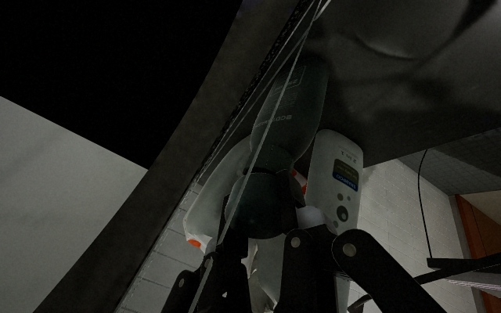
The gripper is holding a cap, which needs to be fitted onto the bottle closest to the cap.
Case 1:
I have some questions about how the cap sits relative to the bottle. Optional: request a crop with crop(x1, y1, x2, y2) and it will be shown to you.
crop(220, 140, 320, 240)
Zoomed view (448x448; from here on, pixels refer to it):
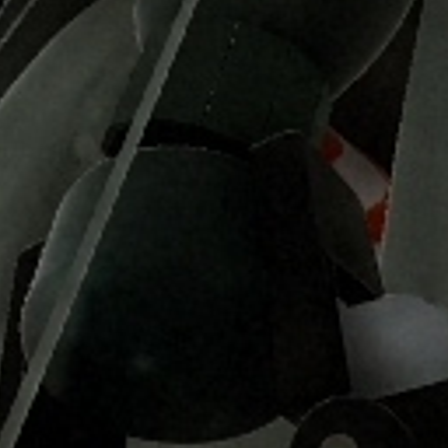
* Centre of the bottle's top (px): (199, 179)
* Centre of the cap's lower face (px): (178, 235)
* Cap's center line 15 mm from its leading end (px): (163, 313)
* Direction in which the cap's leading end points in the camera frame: [0.17, -0.52, 0.84]
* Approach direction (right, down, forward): [0.35, -0.79, 0.50]
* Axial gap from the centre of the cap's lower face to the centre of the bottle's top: 9.7 mm
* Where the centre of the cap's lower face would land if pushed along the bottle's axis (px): (198, 179)
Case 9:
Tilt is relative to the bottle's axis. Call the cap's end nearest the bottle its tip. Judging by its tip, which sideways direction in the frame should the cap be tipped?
Right
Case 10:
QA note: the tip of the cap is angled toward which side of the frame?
Left
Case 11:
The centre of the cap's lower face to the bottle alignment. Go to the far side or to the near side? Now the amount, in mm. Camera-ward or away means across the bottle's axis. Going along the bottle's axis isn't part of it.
0.3 mm to the near side
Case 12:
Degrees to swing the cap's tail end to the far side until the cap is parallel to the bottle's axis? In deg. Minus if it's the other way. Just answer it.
26
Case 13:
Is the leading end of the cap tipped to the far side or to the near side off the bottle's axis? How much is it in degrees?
26° to the far side
